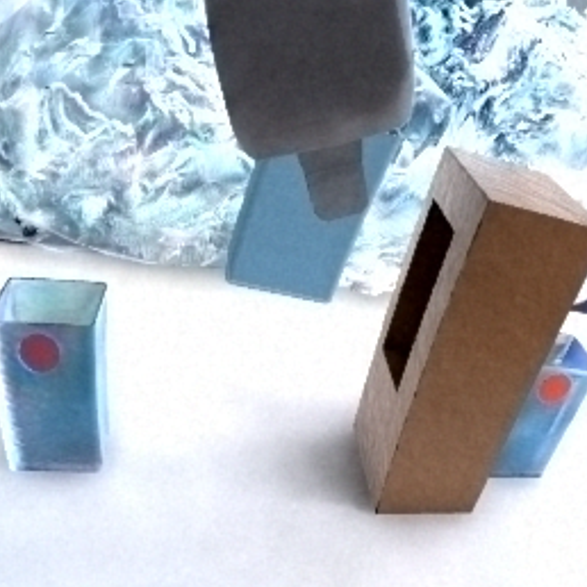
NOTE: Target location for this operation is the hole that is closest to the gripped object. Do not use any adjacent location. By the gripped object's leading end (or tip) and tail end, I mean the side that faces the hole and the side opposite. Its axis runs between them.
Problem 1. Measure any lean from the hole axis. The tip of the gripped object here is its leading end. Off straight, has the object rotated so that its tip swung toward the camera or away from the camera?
Away from the camera

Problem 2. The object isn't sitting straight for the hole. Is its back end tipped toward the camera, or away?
Toward

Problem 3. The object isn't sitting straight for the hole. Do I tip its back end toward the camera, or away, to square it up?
Away

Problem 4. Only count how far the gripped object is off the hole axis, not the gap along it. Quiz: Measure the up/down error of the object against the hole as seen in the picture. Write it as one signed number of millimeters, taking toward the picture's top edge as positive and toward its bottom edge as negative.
+28.6 mm

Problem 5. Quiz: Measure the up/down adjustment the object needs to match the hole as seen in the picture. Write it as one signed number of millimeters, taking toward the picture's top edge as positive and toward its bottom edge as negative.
-28.6 mm

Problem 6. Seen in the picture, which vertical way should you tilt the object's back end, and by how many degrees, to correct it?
Down, 5°

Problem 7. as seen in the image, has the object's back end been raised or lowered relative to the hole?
it's been raised.
